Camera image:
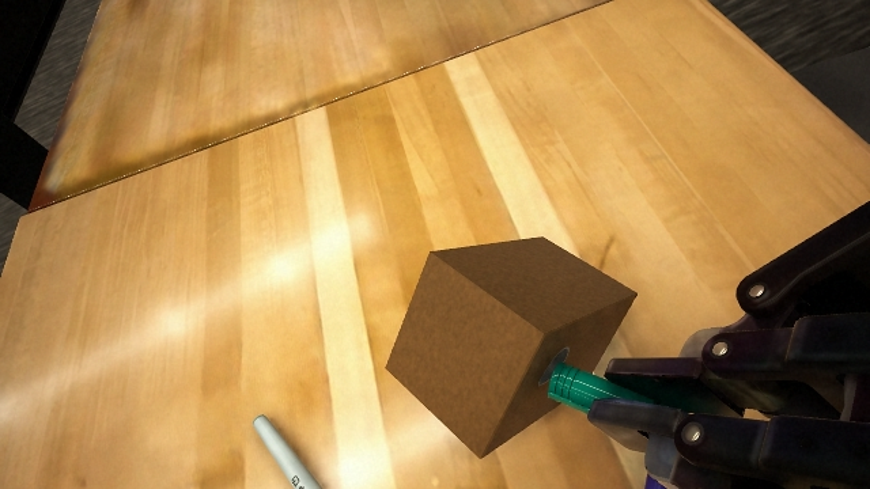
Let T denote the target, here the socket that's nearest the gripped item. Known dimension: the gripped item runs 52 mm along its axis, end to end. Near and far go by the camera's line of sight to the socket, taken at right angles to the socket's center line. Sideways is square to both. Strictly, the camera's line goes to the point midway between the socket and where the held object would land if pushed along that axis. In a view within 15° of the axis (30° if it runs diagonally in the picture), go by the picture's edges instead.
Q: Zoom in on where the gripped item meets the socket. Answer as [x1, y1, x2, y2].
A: [510, 320, 650, 460]
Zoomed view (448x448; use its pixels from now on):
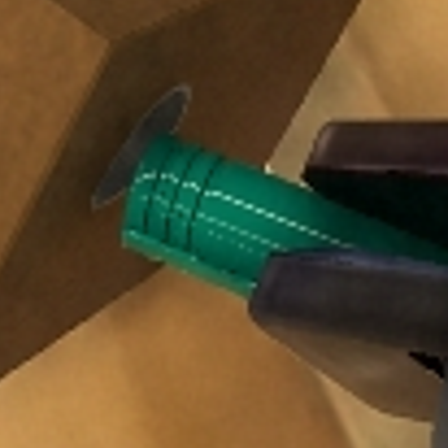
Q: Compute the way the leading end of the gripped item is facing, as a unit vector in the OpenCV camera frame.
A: [-0.84, -0.26, 0.48]
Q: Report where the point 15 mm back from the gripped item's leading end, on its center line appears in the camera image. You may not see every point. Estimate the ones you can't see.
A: [273, 240]
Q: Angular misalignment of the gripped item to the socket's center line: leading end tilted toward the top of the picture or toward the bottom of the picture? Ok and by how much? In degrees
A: Down, 16°
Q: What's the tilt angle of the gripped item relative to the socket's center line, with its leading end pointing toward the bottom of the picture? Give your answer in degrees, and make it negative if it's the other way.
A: 16
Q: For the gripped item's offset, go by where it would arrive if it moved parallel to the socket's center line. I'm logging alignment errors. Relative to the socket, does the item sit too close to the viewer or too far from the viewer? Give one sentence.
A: It sits too close to the viewer.
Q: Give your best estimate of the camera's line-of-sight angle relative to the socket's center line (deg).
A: 76°
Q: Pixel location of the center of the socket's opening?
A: [141, 148]
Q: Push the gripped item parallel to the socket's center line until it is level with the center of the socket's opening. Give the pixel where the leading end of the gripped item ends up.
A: [108, 161]
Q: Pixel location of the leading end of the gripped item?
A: [141, 187]
